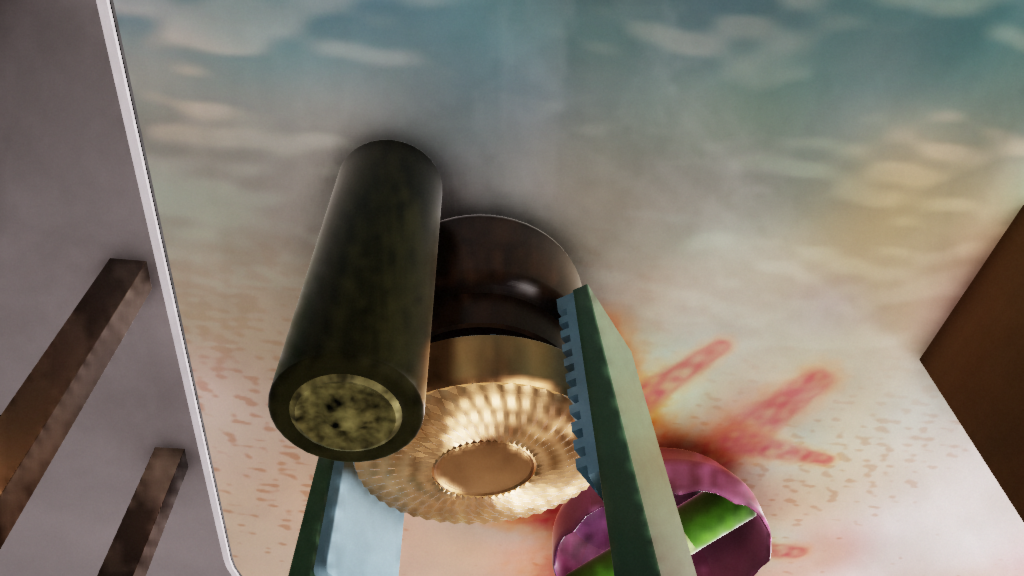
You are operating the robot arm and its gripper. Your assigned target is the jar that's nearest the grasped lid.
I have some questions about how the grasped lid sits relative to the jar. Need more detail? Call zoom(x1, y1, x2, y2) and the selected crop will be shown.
zoom(310, 226, 660, 576)
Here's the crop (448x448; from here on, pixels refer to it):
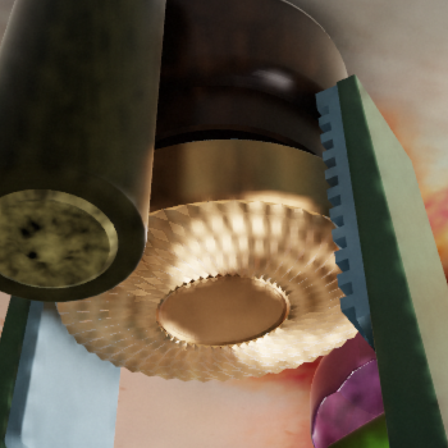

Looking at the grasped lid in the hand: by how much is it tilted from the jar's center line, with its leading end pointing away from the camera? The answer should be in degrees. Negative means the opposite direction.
-8

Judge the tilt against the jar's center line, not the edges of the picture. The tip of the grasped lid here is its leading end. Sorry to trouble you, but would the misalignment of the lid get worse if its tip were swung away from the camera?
No

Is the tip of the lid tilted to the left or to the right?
The tip is tilted to the left.

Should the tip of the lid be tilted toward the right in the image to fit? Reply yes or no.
yes
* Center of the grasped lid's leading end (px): (219, 242)
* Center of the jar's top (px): (218, 223)
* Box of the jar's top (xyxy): [85, 123, 349, 308]
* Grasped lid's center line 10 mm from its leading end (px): (221, 292)
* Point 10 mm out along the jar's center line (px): (218, 266)
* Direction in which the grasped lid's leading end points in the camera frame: [-0.08, -0.70, 0.71]
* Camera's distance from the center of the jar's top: 17.0 cm
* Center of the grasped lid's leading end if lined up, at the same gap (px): (218, 243)
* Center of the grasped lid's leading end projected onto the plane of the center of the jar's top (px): (219, 222)
